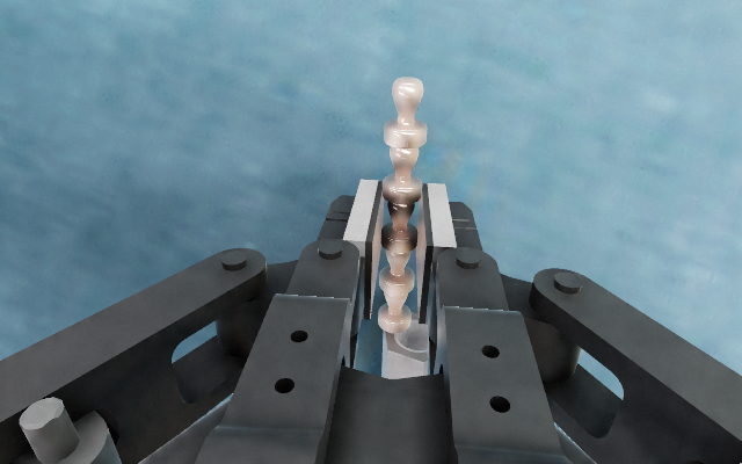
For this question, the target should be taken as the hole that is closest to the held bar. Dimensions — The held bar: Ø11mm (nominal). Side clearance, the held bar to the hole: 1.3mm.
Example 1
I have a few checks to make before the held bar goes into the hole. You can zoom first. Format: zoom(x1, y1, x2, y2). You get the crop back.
zoom(290, 200, 460, 370)
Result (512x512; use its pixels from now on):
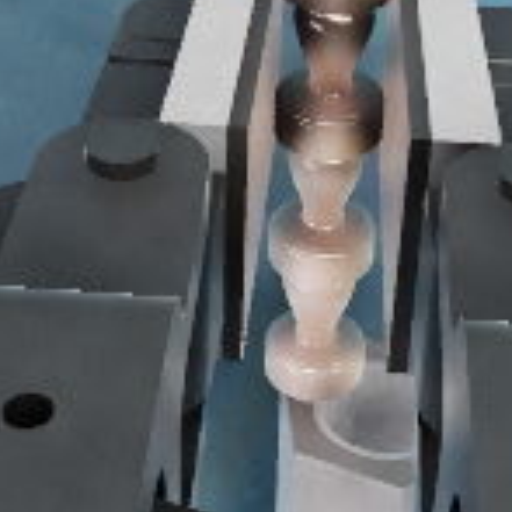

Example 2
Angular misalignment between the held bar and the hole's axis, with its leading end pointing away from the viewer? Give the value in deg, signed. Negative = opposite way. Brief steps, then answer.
If it were straight, the held bar would be seen about 49° from end-on
It's seen about 46° from end-on
Its rear end leans 49 - 46 = 3° toward the viewer, so its leading end points away from the viewer
Answer: 3

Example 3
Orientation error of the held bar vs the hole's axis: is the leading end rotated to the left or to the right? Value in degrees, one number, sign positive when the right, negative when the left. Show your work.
Leading end at (313, 369)
30 mm back along its center line: (326, 148)
If it were straight, that would be at (326, 141)
The difference has a component of 1.4 px to the right
At about 9.99 px/mm, that's 1.4 / 9.99 = 0.1 mm
Its rear end leans asin(0.1 / 30) = 0° that way
Answer: 0

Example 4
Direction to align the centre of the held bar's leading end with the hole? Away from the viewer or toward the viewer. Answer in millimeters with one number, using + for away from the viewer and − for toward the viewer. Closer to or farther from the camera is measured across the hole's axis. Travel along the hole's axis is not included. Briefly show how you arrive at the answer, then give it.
Leading end at (313, 369), hole at (383, 408)
Gap along the axis ≈ 1.2 mm
Pushed straight in, it lands at (313, 377)
Its miss has a component of 24.6 px away from the viewer
Scale that way ≈ 6.18 px/mm
Offset = 24.6 / 6.18 = 4.0 mm
Answer: -4.0

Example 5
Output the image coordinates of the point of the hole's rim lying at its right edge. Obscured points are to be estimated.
(446, 413)

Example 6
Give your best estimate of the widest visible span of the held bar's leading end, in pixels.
99 px

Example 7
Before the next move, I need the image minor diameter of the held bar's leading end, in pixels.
69 px

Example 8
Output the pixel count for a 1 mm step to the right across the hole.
9.2

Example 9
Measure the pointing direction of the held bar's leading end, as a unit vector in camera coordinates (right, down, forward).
[-0.02, 0.84, 0.54]
